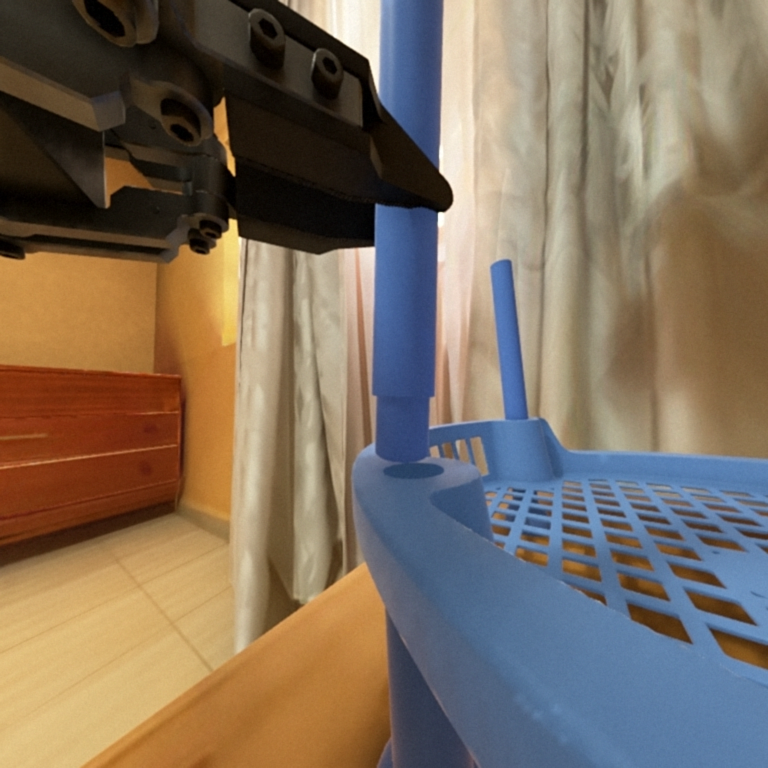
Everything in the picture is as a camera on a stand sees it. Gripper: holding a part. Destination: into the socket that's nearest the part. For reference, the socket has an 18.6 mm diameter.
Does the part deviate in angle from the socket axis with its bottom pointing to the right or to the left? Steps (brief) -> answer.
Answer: Bottom at [401, 455]
50 mm back along its center line: [404, 306]
If it were straight, that would be at [392, 312]
The difference has a component of 12.2 px to the right
At about 2.89 px/mm, that's 12.2 / 2.89 = 4.2 mm
Its upper end leans asin(4.2 / 50) = 5° that way, so its bottom points to the left
So: Left

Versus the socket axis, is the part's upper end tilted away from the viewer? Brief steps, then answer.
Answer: Bottom at [401, 455]
50 mm back along its center line: [404, 306]
If it were straight, that would be at [392, 312]
The difference has a component of 5.1 px toward the viewer
At about 1.12 px/mm, that's 5.1 / 1.12 = 4.6 mm
Its upper end leans asin(4.6 / 50) = 5° that way, so its bottom points away from the viewer
So: No

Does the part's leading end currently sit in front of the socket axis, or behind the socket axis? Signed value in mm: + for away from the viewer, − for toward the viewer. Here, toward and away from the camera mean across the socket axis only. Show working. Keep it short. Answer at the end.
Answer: Bottom at [401, 455], socket at [413, 469]
Gap along the axis ≈ 3.4 mm
Pushed straight in, it lands at [402, 465]
Its miss has a component of 4.9 px away from the viewer
Scale that way ≈ 0.77 px/mm
Offset = 4.9 / 0.77 = 6.4 mm
So: 6.4

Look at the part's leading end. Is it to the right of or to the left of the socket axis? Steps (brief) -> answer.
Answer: Bottom at [401, 455], socket at [413, 469]
Gap along the axis ≈ 3.4 mm
Pushed straight in, it lands at [402, 465]
Its miss has a component of 10.8 px to the left
Scale that way ≈ 3.1 px/mm
Offset = 10.8 / 3.1 = 3.5 mm
So: Left
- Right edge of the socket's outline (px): [444, 468]
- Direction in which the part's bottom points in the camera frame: [-0.02, 1.00, 0.00]
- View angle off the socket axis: 76°
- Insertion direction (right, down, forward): [0.06, 0.99, -0.09]
